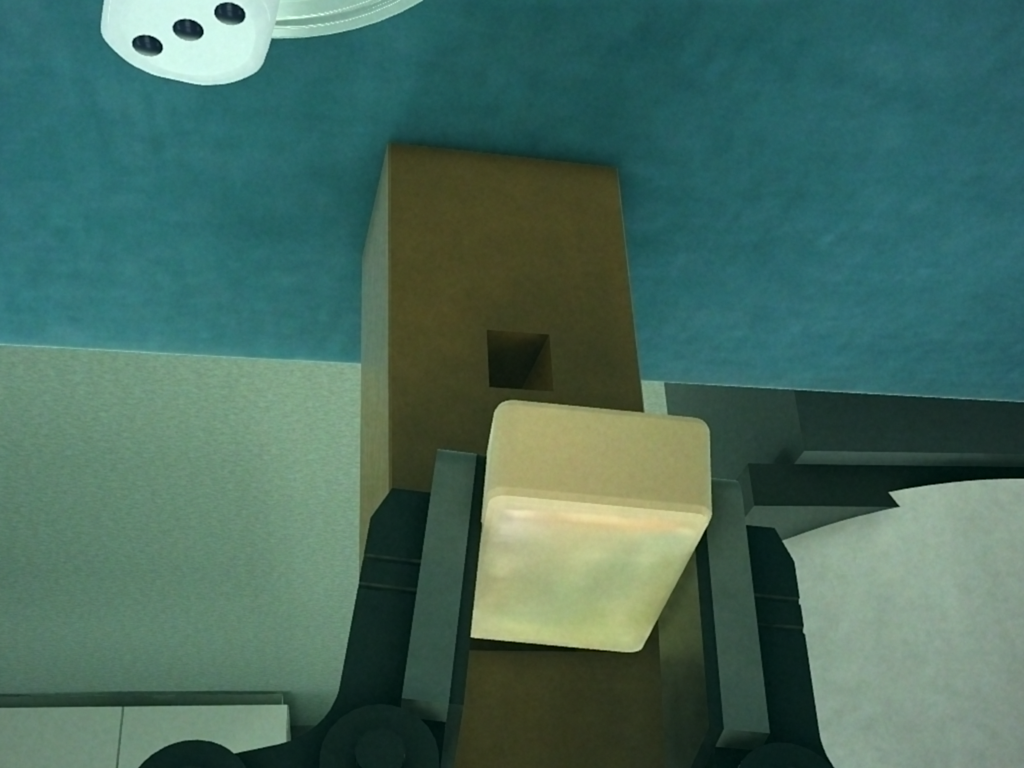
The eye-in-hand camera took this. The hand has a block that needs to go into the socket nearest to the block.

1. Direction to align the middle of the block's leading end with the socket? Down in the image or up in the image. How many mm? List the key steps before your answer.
Leading end at (550, 605), socket at (534, 601)
Gap along the axis ≈ 19.8 mm
Pushed straight in, it lands at (519, 643)
Its miss has a component of 43.6 px down in the image
Scale that way ≈ 6.03 px/mm
Offset = 43.6 / 6.03 = 7.2 mm
Answer: up, 7.2 mm

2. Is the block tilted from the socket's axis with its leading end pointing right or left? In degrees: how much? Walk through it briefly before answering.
Leading end at (550, 605)
30 mm back along its center line: (582, 505)
If it were straight, that would be at (612, 530)
The difference has a component of 29.0 px left
At about 7.7 px/mm, that's 29.0 / 7.7 = 3.8 mm
Its tail end leans asin(3.8 / 30) = 7° that way, so its leading end points right
Answer: right, 7 degrees

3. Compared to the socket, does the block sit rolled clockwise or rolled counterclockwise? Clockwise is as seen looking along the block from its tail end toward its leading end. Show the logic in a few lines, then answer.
Across its leading end, its midline runs from (464, 595) to (636, 614)
Matched to the socket, that would run from (464, 606) to (636, 603)
So it's rolled about 8° clockwise
Answer: clockwise

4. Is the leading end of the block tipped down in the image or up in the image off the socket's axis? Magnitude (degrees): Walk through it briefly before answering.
Leading end at (550, 605)
30 mm back along its center line: (582, 505)
If it were straight, that would be at (612, 530)
The difference has a component of 23.4 px up in the image
At about 7.44 px/mm, that's 23.4 / 7.44 = 3.1 mm
Its tail end leans asin(3.1 / 30) = 6° that way, so its leading end points down in the image
Answer: down, 6 degrees

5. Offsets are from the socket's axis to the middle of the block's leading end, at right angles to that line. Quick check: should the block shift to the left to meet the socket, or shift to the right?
It should shift to the right.

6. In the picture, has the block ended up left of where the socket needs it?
Yes
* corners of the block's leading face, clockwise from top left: (469, 552), (637, 571), (635, 659), (460, 639)
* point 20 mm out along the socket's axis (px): (567, 559)
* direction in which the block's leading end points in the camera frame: [-0.10, 0.57, 0.82]
